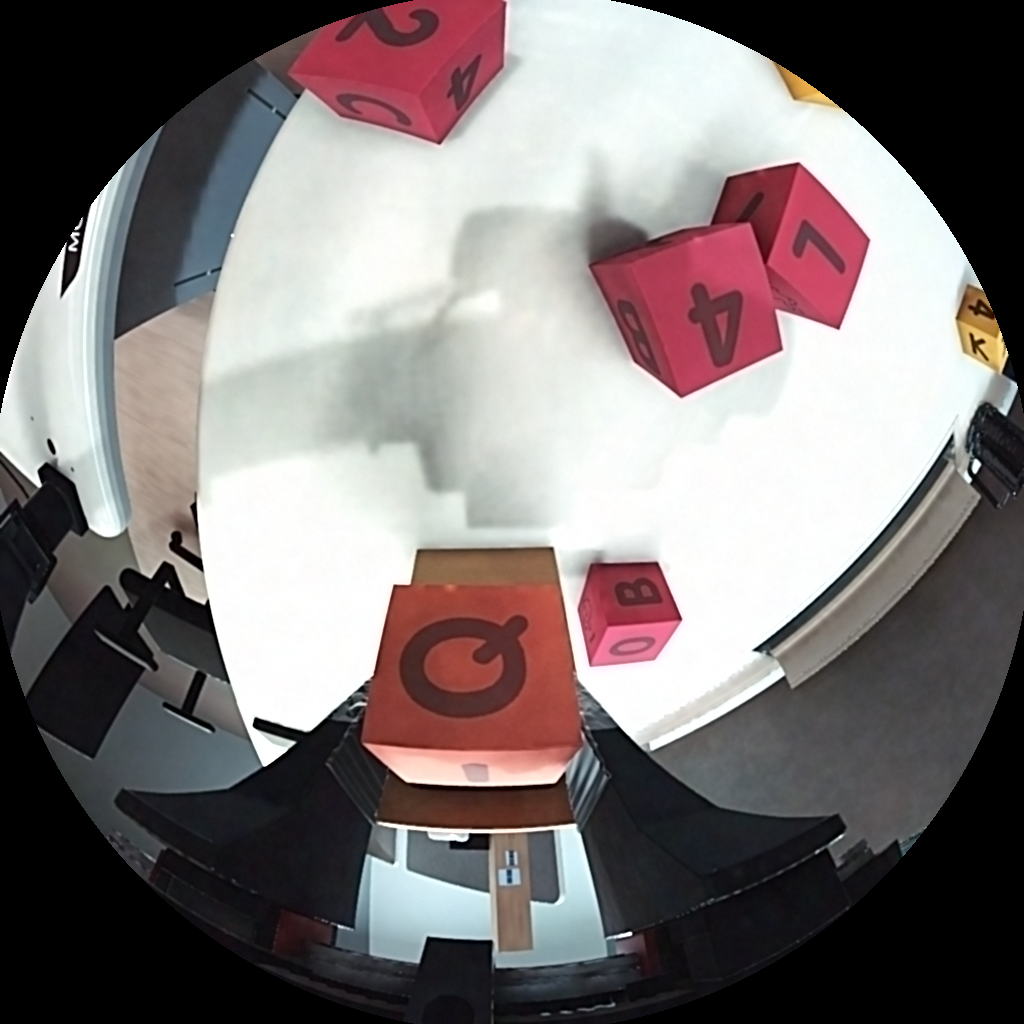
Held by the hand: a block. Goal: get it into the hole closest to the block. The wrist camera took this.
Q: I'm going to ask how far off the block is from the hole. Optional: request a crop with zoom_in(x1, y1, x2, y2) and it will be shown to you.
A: zoom_in(350, 650, 630, 930)
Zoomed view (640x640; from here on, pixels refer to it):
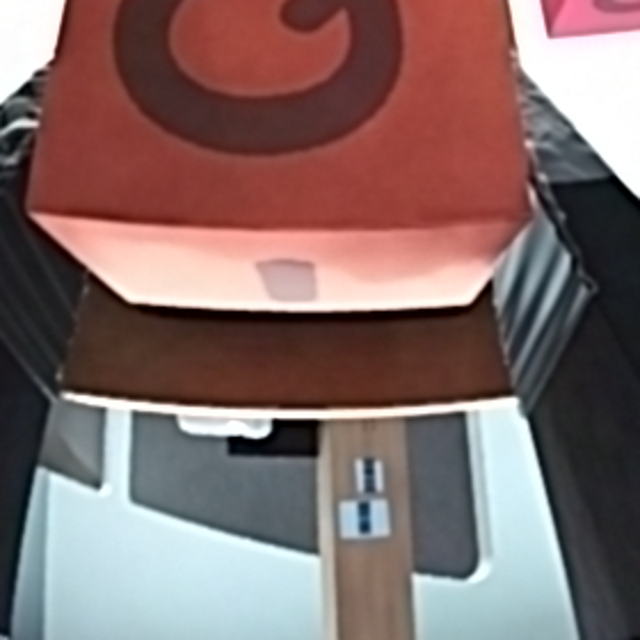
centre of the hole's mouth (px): x=302, y=179
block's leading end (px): x=296, y=163
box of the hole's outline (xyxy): [139, 46, 471, 316]
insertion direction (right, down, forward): [-0.01, 0.79, 0.61]
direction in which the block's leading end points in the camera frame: [-0.03, 0.80, 0.60]
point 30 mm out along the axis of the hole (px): x=291, y=119
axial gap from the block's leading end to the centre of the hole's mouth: 16.8 mm
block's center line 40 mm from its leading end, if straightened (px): x=277, y=55
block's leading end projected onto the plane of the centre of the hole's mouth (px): x=302, y=193
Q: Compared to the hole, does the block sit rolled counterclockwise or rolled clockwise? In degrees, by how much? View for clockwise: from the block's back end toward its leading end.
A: 0°
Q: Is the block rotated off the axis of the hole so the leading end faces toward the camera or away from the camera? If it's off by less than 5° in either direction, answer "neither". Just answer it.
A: neither
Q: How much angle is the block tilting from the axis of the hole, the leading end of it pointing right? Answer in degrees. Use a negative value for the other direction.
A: -1
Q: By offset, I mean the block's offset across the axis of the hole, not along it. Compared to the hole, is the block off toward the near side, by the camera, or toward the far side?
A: Toward the near side, 2.6 mm.
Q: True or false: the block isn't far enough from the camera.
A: True
